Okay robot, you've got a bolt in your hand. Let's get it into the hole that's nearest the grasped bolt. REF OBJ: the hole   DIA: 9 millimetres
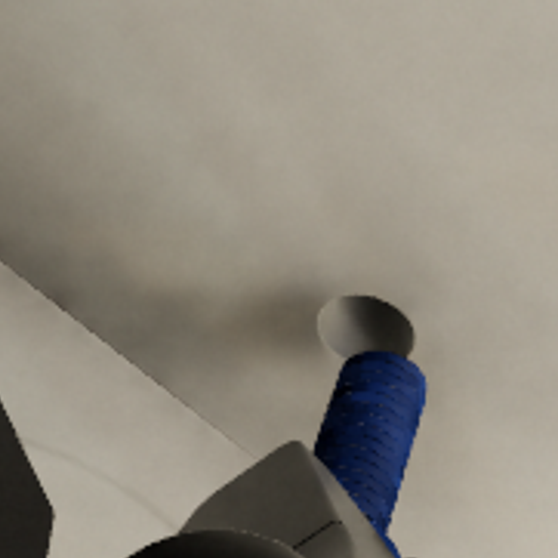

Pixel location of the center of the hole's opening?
(365, 332)

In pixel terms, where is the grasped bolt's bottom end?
(383, 382)

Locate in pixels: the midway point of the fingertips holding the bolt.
(338, 540)

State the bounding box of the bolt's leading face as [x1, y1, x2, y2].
[339, 349, 428, 415]

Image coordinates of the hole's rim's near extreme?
(375, 299)

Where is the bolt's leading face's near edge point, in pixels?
(393, 352)

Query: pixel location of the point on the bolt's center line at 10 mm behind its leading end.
(358, 463)

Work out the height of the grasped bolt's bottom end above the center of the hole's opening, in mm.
7.8 mm

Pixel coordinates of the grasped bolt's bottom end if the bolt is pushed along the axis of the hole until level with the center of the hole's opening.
(401, 323)

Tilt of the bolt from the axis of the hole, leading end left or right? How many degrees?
right, 1.0°

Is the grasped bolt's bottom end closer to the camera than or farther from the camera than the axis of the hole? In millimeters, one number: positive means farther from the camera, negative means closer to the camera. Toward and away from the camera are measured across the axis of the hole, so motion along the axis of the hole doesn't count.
-2.5

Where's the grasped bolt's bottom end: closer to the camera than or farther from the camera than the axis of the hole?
closer
